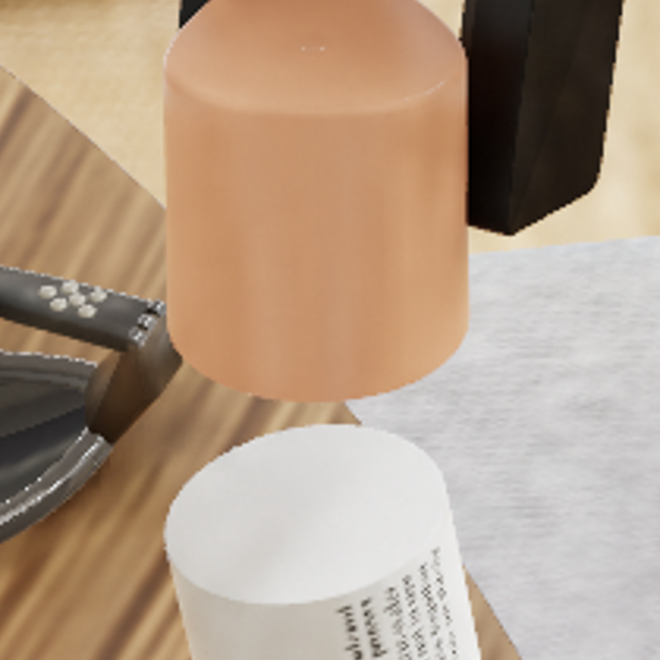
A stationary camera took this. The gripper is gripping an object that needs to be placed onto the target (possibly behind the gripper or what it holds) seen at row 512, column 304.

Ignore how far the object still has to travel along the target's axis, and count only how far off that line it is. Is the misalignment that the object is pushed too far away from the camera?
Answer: No

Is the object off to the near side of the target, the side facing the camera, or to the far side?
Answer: near

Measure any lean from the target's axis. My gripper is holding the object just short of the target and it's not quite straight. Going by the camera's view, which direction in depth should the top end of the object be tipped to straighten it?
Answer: Toward the camera

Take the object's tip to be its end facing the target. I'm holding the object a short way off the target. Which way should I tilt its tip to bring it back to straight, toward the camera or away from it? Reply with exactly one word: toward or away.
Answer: away

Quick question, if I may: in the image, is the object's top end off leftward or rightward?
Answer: It is off 9° rightward.

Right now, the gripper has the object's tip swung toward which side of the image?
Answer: Left

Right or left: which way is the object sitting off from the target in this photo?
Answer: right

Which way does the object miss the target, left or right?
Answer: right
